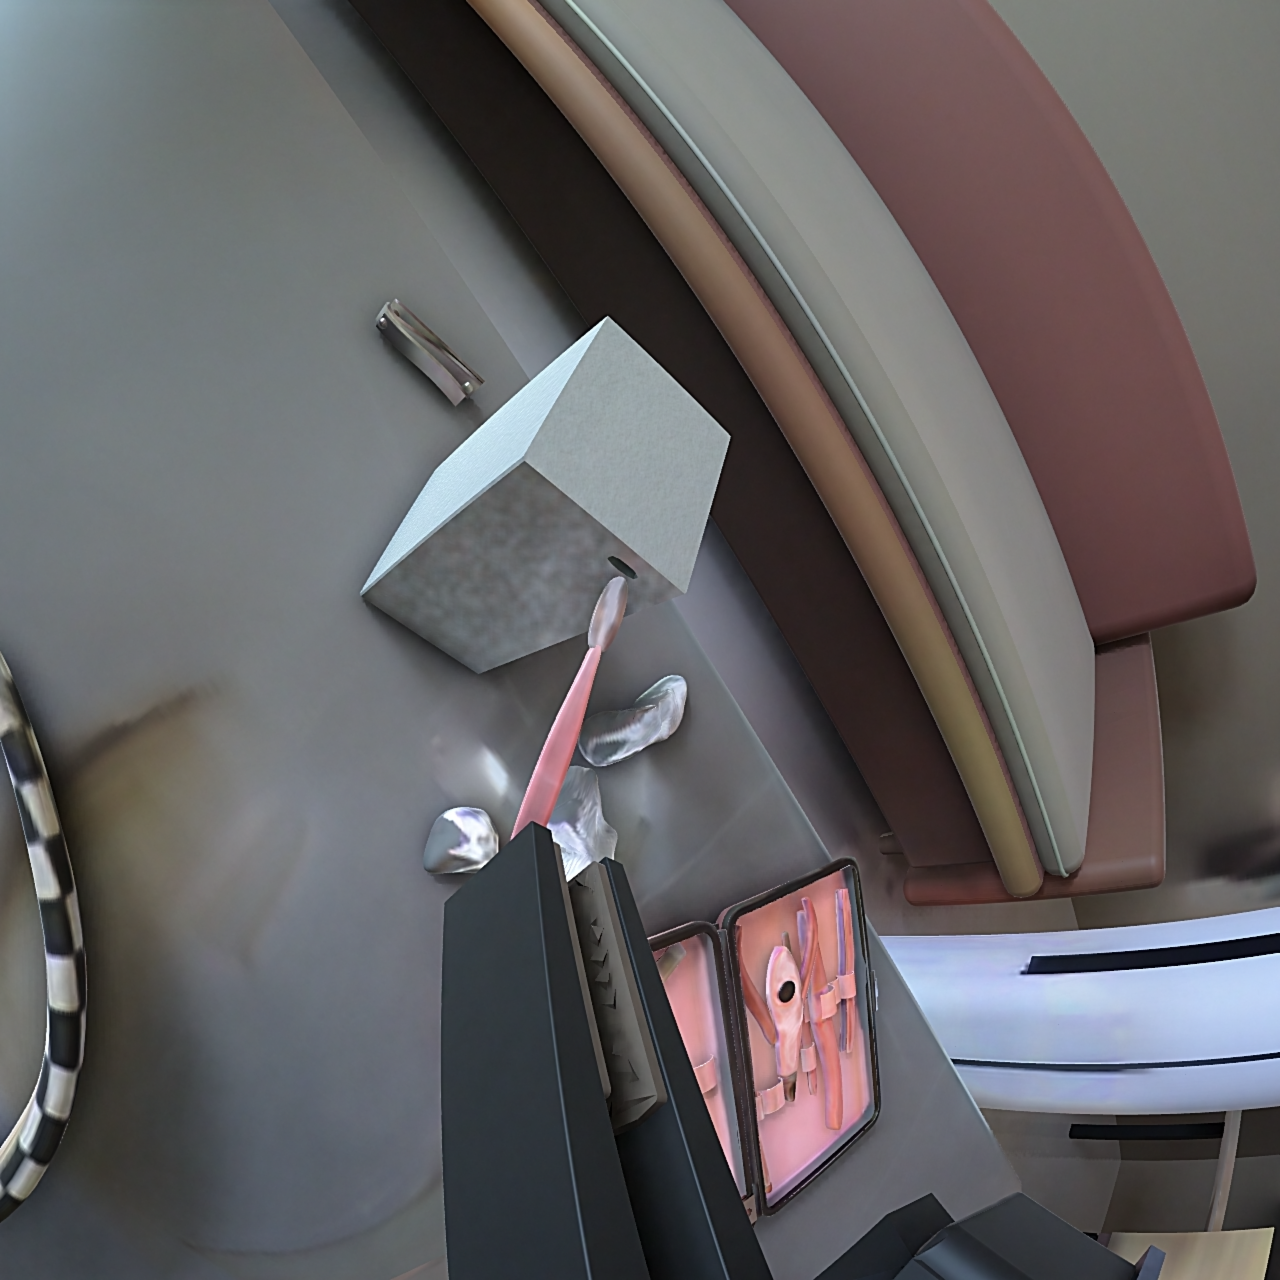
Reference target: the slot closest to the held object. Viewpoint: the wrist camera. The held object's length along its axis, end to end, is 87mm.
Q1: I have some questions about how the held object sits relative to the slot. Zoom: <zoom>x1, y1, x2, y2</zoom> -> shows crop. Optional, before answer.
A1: <zoom>510, 510, 720, 720</zoom>
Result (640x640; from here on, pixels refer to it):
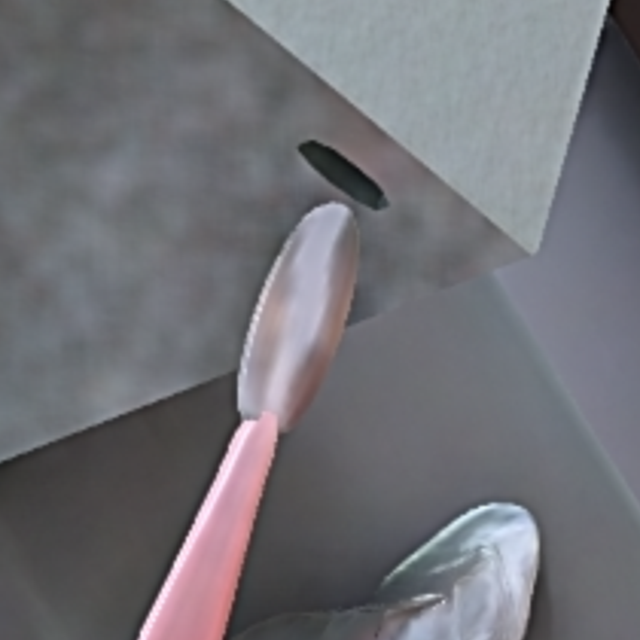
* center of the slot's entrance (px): [344, 175]
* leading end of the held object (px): [340, 209]
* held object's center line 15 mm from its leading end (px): [267, 407]
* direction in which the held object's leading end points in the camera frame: [0.30, -0.89, 0.35]
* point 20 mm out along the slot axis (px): [255, 421]
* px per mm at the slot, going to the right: 14.9
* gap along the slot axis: 1.3 mm
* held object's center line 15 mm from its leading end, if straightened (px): [274, 390]
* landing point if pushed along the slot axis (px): [345, 195]

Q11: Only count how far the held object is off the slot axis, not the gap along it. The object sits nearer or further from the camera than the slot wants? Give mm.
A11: Further, 2.1 mm.

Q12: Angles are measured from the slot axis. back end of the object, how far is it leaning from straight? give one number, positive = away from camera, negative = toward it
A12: +11°

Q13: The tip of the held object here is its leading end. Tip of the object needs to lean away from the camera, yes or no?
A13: Yes
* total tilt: 11°
